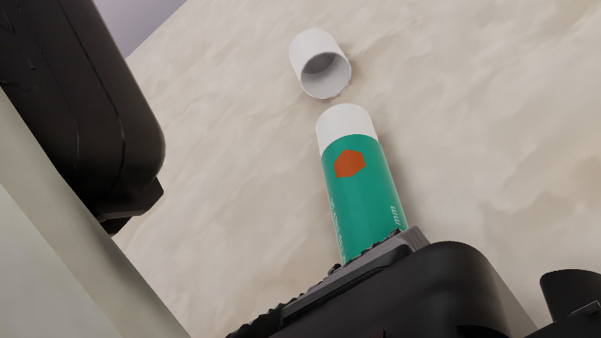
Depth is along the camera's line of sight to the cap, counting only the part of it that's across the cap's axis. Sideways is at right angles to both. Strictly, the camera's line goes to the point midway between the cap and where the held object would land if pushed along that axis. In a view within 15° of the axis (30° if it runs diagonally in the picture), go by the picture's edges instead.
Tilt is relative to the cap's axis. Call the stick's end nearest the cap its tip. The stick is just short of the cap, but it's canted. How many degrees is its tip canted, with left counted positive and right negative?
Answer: -8°
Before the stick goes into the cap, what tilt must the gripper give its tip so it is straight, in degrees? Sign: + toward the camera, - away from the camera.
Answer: -5°
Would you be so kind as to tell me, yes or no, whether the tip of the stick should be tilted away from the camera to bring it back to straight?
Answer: Yes
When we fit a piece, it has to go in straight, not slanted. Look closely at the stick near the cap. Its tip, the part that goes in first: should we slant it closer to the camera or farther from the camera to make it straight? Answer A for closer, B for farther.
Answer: B
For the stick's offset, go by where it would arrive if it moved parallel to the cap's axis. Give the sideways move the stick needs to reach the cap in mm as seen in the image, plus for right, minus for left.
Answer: +2.8 mm
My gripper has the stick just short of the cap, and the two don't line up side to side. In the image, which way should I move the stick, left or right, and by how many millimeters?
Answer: Right, 2.8 mm
